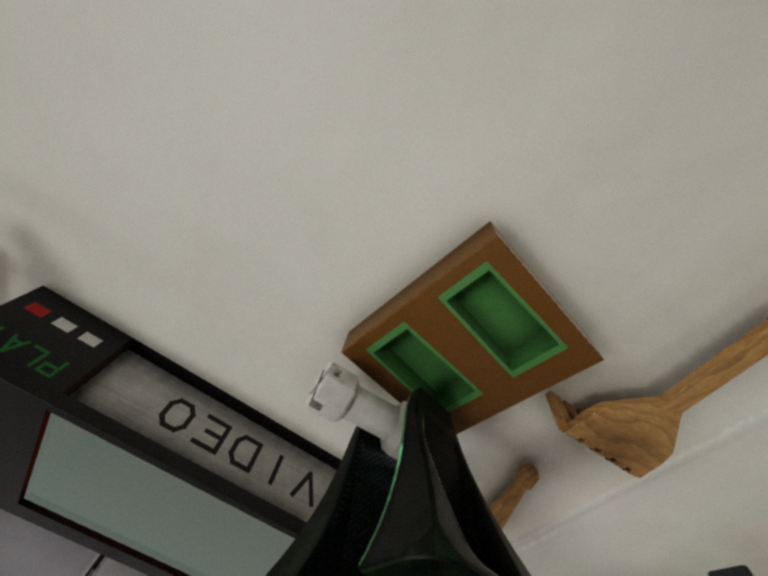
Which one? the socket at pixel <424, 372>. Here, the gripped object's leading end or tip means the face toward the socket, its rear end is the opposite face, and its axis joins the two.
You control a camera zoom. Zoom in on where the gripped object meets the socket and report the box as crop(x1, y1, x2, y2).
crop(170, 180, 550, 560)
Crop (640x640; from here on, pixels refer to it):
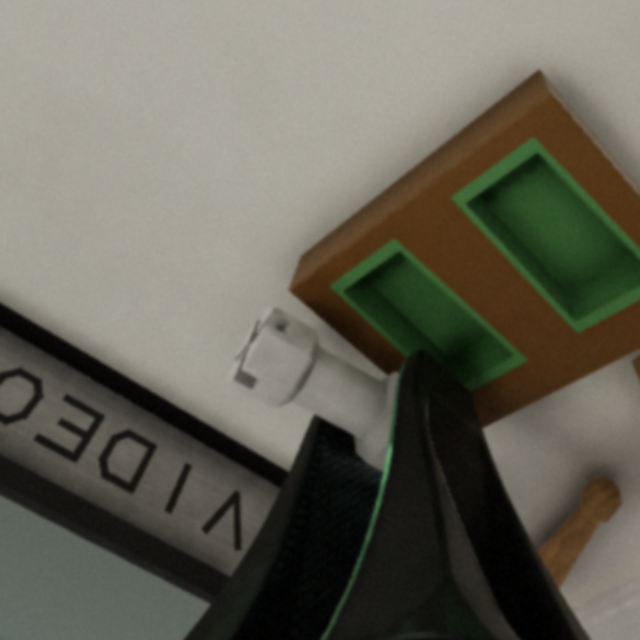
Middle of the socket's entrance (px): (427, 324)
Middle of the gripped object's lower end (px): (336, 353)
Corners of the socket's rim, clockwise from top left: (339, 293), (402, 248), (514, 355), (450, 391)
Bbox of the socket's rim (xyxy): [339, 248, 514, 391]
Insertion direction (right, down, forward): [0.13, -0.47, 0.87]
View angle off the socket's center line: 41.5 deg
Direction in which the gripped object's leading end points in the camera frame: [0.12, -0.48, 0.87]
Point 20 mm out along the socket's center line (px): (425, 380)
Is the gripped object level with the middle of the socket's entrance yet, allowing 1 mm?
No
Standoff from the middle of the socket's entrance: 12.5 mm
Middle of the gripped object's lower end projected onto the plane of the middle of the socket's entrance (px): (343, 321)
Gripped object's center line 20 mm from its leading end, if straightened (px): (322, 416)
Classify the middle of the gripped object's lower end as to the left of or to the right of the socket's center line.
Left
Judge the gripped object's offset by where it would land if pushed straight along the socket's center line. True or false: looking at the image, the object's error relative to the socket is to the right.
False
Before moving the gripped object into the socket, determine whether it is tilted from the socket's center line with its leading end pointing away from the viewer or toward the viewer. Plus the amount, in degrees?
Toward, 0.4 deg
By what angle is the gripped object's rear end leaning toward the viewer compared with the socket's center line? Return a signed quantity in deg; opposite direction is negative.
-0.4
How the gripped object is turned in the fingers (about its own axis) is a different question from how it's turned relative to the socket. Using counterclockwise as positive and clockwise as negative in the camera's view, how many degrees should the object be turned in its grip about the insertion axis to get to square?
-14.8°
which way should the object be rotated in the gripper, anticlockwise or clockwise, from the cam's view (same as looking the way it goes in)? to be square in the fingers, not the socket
clockwise
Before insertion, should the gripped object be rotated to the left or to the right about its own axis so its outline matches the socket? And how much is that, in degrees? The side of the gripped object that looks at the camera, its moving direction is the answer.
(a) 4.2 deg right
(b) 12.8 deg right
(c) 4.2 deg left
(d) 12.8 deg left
b
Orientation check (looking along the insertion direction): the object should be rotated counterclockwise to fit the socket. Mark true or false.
False
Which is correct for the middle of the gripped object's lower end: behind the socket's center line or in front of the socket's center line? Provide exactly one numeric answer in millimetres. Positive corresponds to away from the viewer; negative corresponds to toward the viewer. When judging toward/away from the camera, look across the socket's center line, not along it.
3.4
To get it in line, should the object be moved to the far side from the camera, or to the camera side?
To the camera side, 3.4 mm.
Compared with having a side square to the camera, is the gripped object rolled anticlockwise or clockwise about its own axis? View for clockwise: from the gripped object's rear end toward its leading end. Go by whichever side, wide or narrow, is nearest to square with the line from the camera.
Clockwise
